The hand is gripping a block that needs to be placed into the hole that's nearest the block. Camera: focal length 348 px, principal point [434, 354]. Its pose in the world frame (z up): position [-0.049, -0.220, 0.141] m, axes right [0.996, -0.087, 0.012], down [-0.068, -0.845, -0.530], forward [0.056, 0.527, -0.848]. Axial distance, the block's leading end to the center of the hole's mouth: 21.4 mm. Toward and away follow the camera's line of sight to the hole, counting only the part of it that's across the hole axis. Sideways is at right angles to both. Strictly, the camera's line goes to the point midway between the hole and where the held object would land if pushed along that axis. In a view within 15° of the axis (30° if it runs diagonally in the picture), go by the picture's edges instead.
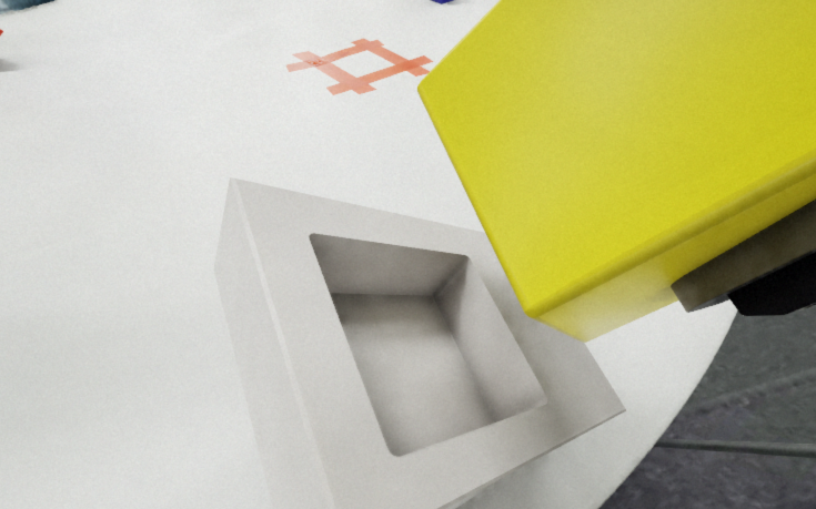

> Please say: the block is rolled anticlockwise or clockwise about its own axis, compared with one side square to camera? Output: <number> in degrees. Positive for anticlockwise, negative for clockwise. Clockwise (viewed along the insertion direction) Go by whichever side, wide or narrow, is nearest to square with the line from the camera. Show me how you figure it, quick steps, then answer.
Across its leading end, its midline runs from [471, 156] to [562, 336]
Square to the camera, that would run from [453, 138] to [567, 330]
So it's rolled about 27° clockwise
Final answer: -27
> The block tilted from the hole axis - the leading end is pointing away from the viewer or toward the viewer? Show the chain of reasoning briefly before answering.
If it were straight, the block would be seen about 69° from end-on
It's seen about 83° from end-on
Its back end leans 83 - 69 = 14° away from the viewer, so its leading end points toward the viewer
Final answer: Toward
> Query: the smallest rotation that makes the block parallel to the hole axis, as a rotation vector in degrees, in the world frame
[2, -19, -1]
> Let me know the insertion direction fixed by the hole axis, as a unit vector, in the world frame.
[-0.54, -0.02, -0.84]
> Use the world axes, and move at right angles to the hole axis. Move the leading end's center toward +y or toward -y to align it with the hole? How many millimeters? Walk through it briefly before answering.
Move to the right ≈ 2.5 mm, along [0.66, -0.63, -0.41]
Move away from the viewer ≈ -13.6 mm, along [0.52, 0.78, -0.35]
y: 2.5 × -0.63 + -13.6 × 0.78 = -12.2 mm
Final answer: -y, 12.2 mm
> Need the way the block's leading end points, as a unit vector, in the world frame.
[-0.78, -0.06, -0.63]
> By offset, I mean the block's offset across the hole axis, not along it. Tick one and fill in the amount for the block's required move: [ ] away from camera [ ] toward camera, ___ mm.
Toward camera, 13.6 mm
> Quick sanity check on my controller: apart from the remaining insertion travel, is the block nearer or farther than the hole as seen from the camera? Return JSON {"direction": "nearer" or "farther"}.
{"direction": "farther"}
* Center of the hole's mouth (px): [441, 326]
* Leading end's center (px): [513, 239]
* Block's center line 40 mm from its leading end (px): [717, 102]
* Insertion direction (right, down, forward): [-0.54, 0.50, 0.68]
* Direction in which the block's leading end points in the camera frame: [-0.78, 0.44, 0.46]
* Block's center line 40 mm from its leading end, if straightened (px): [703, 42]
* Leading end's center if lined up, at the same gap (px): [502, 266]
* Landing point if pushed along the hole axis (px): [457, 297]
